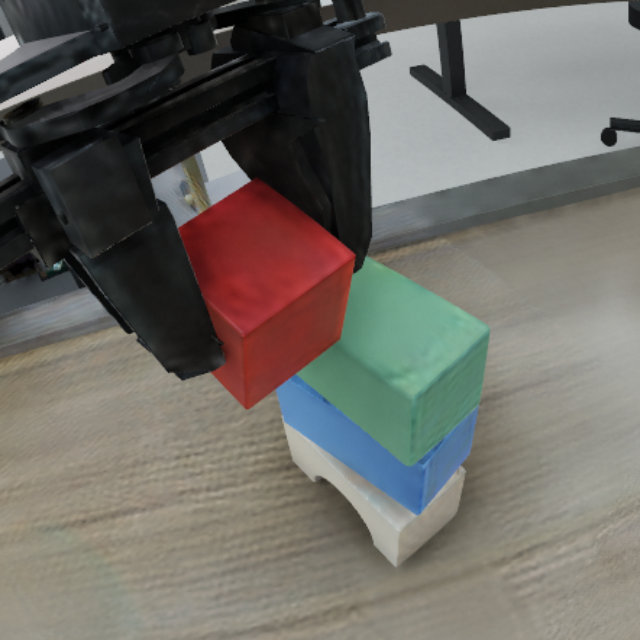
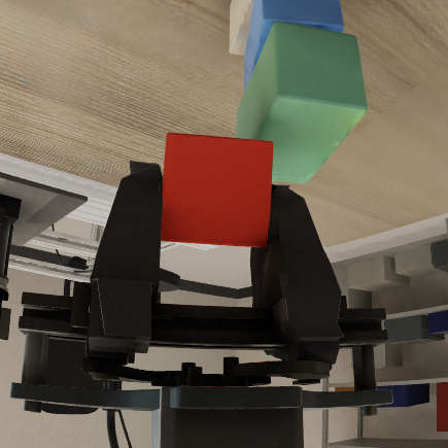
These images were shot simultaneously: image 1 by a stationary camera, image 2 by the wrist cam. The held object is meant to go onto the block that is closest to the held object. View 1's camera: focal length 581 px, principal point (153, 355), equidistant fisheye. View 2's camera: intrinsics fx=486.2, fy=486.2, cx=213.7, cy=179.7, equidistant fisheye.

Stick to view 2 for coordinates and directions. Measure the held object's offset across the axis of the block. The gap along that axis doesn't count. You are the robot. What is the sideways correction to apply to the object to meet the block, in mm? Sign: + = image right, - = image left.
+25 mm
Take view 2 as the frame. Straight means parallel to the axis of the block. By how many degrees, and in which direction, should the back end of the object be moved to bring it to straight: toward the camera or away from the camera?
16°, toward the camera
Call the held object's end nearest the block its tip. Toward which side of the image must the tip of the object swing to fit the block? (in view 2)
Left
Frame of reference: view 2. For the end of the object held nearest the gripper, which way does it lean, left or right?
left
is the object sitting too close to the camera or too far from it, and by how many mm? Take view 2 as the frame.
too close to the camera, 14 mm
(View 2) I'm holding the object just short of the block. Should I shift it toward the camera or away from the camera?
I should shift it away from the camera.
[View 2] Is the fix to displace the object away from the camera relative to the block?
Yes
